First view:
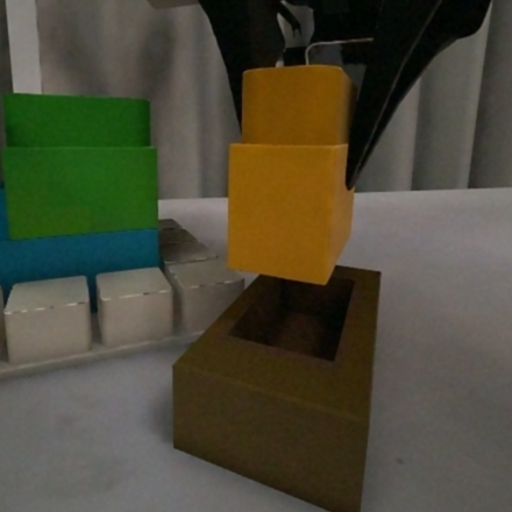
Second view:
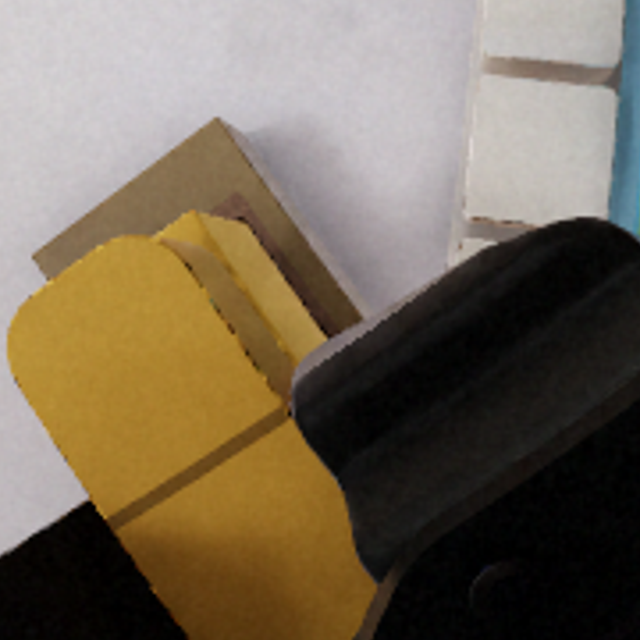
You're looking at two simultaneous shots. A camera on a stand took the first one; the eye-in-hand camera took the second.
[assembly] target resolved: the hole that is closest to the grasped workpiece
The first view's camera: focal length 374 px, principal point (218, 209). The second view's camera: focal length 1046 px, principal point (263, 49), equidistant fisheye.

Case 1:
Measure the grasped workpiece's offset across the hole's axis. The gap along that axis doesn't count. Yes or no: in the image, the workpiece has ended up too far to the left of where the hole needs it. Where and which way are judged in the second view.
No

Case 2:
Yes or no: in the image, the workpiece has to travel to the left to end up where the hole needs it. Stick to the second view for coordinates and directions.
Yes

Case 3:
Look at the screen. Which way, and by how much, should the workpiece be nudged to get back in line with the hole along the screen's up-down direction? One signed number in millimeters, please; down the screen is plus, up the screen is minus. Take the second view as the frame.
-0.9 mm

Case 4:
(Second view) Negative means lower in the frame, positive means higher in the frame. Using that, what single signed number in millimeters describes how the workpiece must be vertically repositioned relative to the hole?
+0.9 mm

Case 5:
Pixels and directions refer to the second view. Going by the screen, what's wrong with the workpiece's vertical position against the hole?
It's low
